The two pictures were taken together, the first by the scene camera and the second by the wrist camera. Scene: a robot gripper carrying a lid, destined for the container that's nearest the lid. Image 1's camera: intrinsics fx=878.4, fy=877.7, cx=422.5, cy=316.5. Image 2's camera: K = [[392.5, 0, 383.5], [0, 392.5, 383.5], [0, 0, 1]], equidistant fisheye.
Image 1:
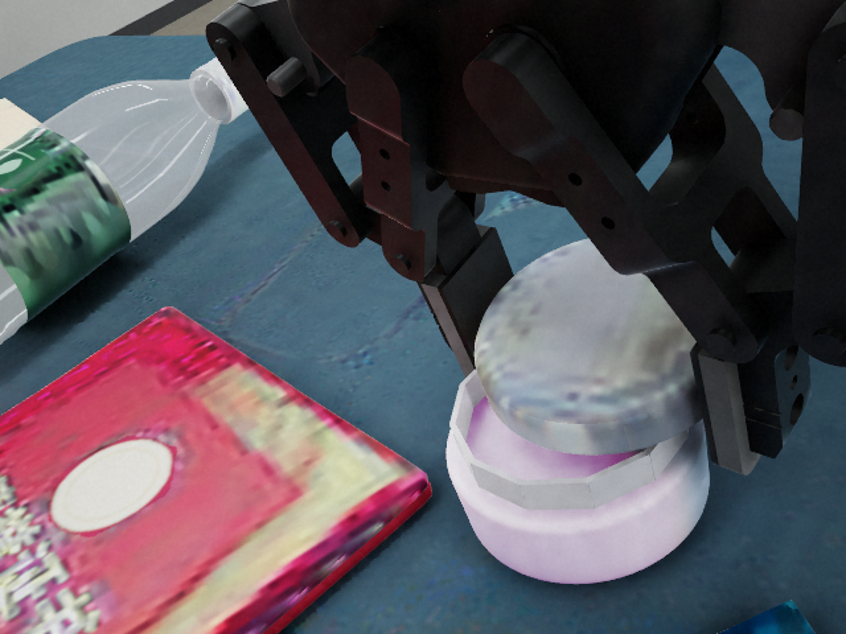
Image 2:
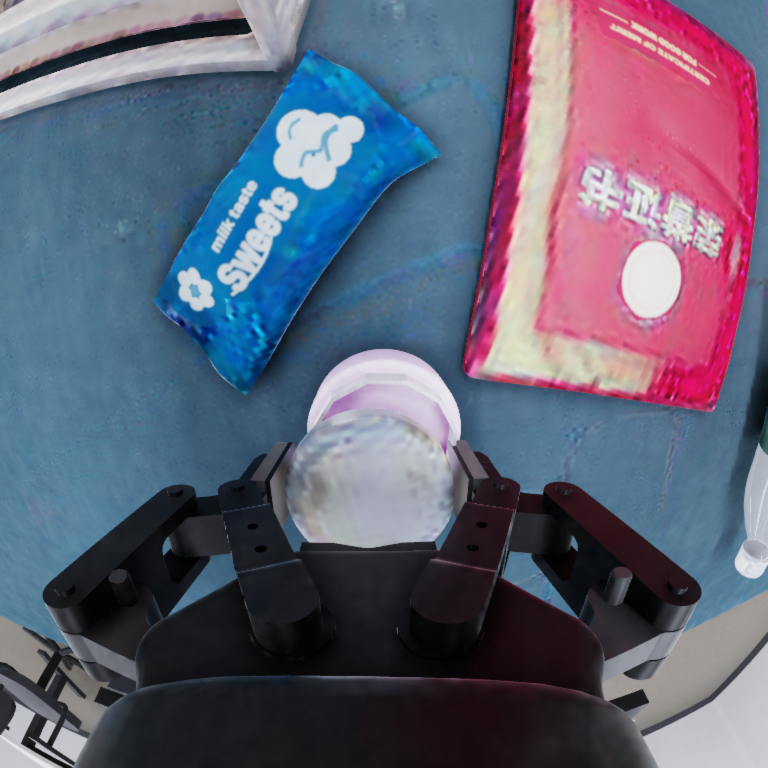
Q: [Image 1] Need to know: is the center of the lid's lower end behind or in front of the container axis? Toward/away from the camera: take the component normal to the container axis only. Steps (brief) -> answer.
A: Image 1: leading end at (610, 349), container at (564, 396)
Image 2: leading end at (370, 486), container at (384, 448)
Let g be the gap along the axis, d the offset away from image 1's camera, and s the offset to the right in image 1
s ≈ 12.5 mm
In image 1 it looks 7.8 mm out along the axis: 0.75 g + 0.66 d - 0.03 s = 7.8
In image 2 it looks -6.4 mm across the axis (right is positive): 0.6 d - 0.8 s = -6.4
Solving: g = 5.6 mm, d = 6.0 mm
=> behind

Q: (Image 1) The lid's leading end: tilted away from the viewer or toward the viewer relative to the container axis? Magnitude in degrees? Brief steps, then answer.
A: If it were straight, the lid would be seen about 51° from end-on
It's seen about 46° from end-on
Its rear end leans 51 - 46 = 5° toward the viewer, so its leading end points away from the viewer
=> away, 5 degrees

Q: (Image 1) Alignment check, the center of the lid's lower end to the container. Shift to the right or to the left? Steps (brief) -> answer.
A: Leading end at (610, 349), container at (564, 396)
Gap along the axis ≈ 5.5 mm
Pushed straight on, it lands at (614, 367)
Its miss has a component of 55.4 px to the right
Scale that way ≈ 4.42 px/mm
Offset = 55.4 / 4.42 = 12.5 mm
=> left

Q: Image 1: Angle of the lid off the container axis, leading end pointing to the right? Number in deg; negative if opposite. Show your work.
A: Leading end at (610, 349)
10 mm back along its center line: (600, 318)
If it were straight, that would be at (602, 315)
The difference has a component of 2.9 px to the left
At about 4.61 px/mm, that's 2.9 / 4.61 = 0.6 mm
Its rear end leans asin(0.6 / 10) = 3° that way, so its leading end points to the right
=> 3
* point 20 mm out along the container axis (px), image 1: (546, 328)
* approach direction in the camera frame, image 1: [0.28, 0.78, 0.56]
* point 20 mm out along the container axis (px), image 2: (386, 478)
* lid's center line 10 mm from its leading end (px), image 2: (369, 499)
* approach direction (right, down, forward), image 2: [-0.04, -0.33, 0.94]
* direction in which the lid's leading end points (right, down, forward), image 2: [-0.03, -0.22, 0.97]
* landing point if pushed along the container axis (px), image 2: (369, 478)

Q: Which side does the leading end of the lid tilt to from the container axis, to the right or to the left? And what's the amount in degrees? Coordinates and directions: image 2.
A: 0 degrees

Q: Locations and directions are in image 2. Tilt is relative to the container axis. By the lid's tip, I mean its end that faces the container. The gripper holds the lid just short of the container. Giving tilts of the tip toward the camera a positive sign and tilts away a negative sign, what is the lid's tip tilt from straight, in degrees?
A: -6°

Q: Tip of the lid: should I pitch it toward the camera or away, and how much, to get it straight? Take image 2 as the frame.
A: Toward, 6°
